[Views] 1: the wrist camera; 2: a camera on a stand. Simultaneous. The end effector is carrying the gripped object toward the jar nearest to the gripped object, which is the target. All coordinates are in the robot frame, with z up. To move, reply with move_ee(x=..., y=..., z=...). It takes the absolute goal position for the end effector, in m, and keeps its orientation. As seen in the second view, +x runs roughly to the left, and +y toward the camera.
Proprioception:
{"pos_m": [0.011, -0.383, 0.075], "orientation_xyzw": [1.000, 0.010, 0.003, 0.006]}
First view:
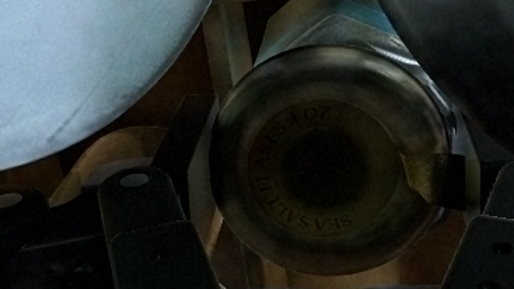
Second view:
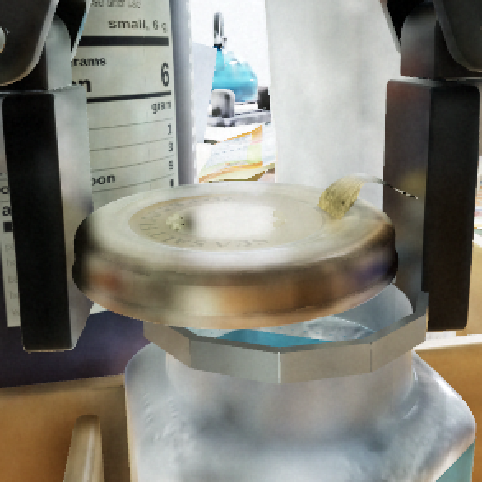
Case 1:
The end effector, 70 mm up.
move_ee(x=0.011, y=-0.383, z=0.145)
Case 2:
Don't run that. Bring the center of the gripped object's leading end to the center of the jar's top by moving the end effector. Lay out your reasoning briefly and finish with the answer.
Now at [0.011, -0.383, 0.075]
Move by [-0.007, 0.003, -0.003]
x: 0.011 - 0.007 = 0.004
y: -0.383 + 0.003 = -0.380
z: 0.075 - 0.003 = 0.072
=> move_ee(x=0.004, y=-0.380, z=0.072)
